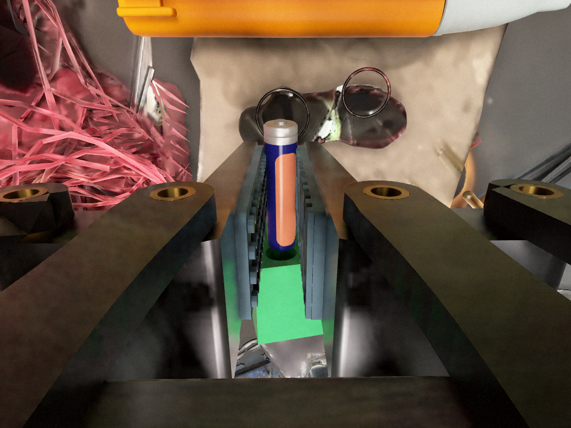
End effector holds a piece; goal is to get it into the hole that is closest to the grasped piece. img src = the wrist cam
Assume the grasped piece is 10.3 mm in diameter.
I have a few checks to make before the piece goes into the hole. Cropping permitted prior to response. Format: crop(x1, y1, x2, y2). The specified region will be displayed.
crop(220, 140, 360, 280)
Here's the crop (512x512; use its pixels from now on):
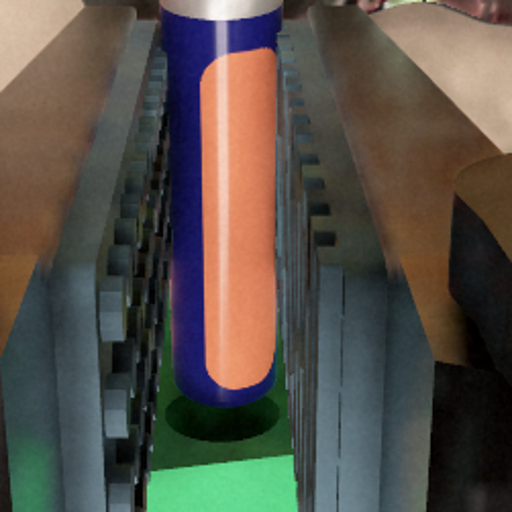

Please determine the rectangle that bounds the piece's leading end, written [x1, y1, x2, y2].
[172, 351, 277, 411]

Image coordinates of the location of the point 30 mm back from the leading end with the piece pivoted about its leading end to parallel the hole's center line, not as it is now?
(221, 81)

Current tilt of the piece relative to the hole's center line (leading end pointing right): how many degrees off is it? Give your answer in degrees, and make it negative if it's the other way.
0

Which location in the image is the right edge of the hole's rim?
(280, 412)

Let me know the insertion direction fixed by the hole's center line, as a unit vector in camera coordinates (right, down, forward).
[0.01, 0.93, 0.37]

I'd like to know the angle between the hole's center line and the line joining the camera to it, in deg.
62°

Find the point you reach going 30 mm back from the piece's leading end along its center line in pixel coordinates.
(222, 95)

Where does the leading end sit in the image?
(224, 380)

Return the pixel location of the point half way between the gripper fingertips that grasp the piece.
(222, 144)

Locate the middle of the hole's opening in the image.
(222, 413)

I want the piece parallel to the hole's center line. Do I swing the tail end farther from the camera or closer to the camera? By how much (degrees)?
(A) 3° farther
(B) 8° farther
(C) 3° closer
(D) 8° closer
B

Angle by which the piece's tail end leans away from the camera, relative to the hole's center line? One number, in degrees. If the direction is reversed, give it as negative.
-8

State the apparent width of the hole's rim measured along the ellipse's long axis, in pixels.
115 px

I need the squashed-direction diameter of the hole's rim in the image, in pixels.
55 px

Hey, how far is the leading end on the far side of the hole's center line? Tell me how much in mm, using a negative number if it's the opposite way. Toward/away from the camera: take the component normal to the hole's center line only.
2

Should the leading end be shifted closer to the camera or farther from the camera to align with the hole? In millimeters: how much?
closer, 2 mm
